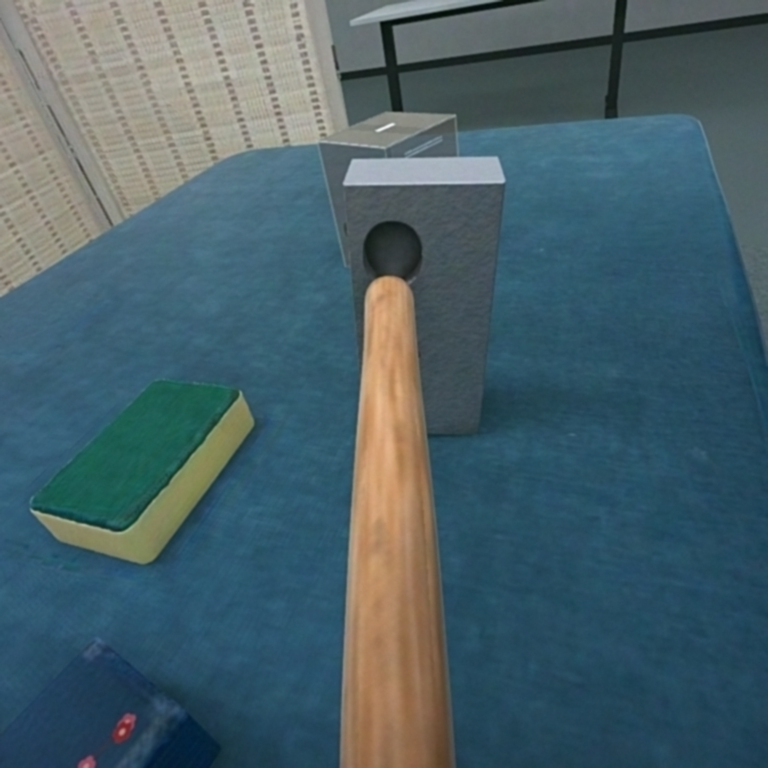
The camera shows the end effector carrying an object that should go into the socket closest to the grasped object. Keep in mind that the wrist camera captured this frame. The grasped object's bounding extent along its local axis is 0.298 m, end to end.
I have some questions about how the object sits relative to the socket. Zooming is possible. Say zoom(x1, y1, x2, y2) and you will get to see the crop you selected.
zoom(260, 200, 590, 530)
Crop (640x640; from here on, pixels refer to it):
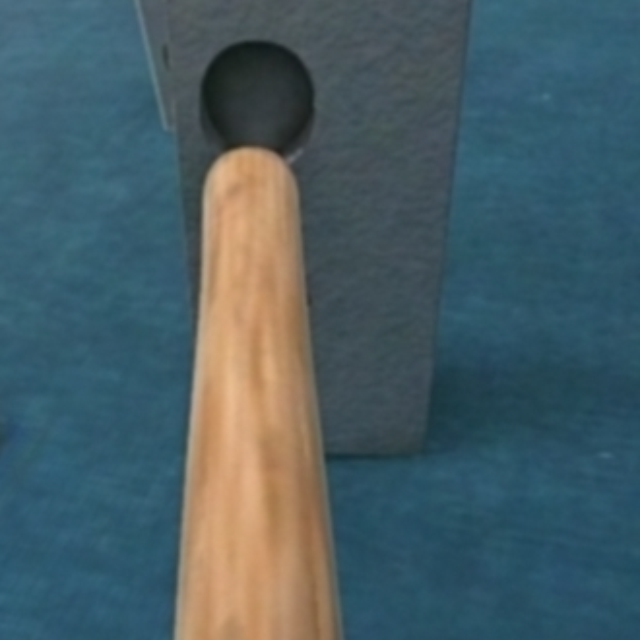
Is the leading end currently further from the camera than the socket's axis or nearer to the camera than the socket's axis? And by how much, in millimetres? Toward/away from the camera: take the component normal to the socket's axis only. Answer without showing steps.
11.0 mm further
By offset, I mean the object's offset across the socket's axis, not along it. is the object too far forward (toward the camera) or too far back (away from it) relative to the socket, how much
too far back, 11.0 mm
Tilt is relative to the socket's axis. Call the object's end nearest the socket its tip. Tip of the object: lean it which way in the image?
Right
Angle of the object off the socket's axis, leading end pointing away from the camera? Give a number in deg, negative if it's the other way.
5.5
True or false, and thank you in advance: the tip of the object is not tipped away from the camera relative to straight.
False
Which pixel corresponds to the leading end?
[250, 201]
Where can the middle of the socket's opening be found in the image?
[256, 109]
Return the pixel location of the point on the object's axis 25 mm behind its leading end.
[251, 255]
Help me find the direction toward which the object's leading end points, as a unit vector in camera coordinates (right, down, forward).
[0.00, -0.56, 0.83]
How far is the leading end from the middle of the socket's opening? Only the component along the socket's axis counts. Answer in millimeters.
22.4 mm
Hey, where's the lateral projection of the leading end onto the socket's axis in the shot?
[251, 156]
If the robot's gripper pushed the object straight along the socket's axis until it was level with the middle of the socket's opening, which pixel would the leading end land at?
[256, 152]
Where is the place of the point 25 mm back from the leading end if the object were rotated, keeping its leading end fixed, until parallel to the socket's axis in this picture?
[243, 265]
